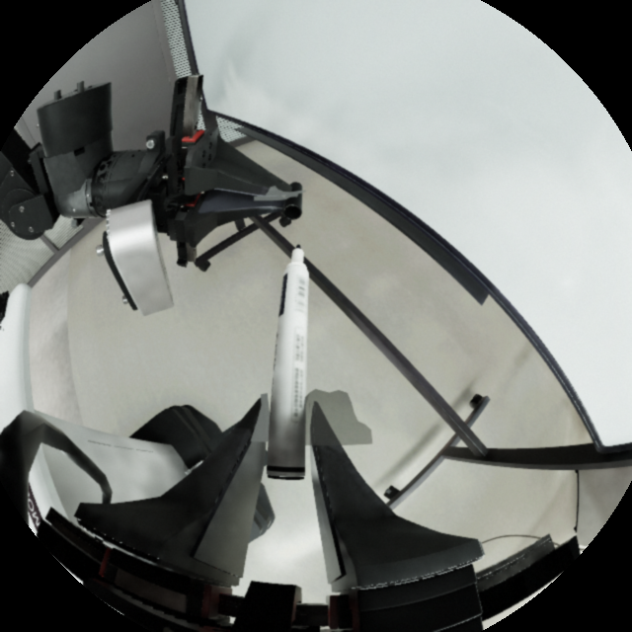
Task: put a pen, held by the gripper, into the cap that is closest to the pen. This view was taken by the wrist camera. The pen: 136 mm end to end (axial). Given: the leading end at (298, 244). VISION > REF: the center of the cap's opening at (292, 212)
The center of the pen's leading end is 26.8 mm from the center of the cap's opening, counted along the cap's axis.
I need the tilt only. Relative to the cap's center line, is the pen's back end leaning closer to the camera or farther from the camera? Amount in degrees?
closer, 4°

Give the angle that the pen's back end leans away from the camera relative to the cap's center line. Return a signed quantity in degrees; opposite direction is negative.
-4

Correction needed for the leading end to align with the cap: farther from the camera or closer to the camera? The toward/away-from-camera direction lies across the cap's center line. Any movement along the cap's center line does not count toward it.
closer

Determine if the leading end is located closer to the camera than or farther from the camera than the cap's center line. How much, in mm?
farther, 6.6 mm
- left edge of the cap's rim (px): (284, 211)
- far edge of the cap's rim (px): (291, 218)
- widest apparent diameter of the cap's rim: 16 px
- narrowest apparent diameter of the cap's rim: 13 px
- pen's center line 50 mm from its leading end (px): (293, 304)
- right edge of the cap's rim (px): (300, 213)
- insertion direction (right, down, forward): [0.01, -0.87, 0.49]
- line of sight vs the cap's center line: 37°
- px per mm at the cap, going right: 1.4
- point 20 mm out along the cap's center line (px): (289, 230)
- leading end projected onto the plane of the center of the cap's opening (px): (300, 220)
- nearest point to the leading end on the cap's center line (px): (289, 236)
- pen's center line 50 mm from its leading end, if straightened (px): (294, 308)
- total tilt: 4°
